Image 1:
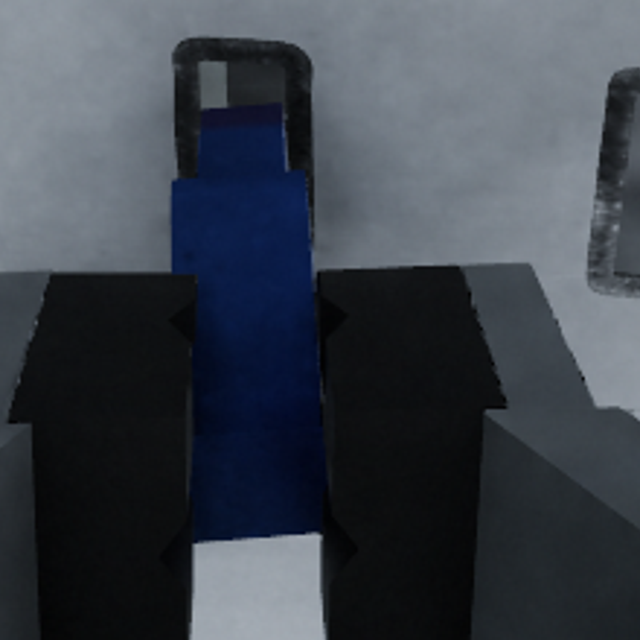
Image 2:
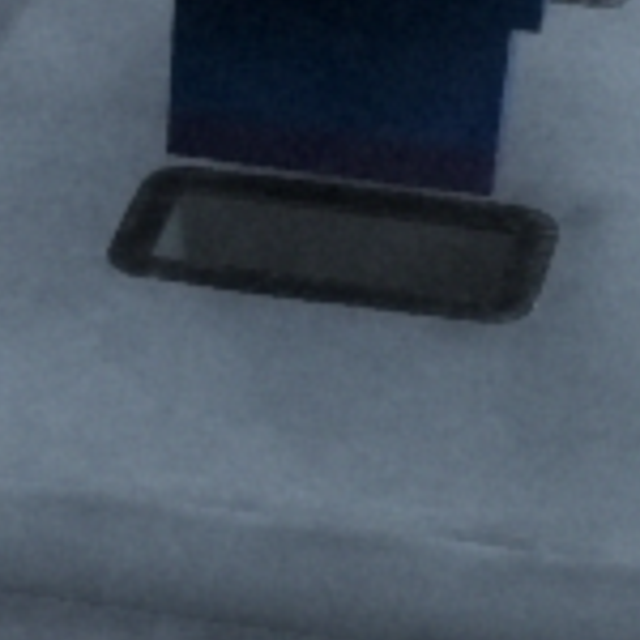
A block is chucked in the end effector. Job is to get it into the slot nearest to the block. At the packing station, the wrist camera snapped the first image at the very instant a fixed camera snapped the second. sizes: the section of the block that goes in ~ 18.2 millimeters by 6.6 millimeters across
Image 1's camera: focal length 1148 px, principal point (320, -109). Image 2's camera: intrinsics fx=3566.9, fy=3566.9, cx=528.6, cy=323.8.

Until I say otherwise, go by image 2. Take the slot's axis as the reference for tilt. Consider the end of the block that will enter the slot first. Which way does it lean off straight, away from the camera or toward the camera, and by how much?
Toward the camera, 9°
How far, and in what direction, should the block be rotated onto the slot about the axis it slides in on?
3 degrees clockwise
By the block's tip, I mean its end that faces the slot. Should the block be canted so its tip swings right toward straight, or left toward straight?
Right
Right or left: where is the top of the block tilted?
right
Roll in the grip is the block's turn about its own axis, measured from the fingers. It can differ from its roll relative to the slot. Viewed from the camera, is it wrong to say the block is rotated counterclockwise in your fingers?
No
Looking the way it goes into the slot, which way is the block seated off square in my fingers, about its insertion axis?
Counterclockwise
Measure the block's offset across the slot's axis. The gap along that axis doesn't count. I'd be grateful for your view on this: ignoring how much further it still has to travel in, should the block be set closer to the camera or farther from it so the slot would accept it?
closer
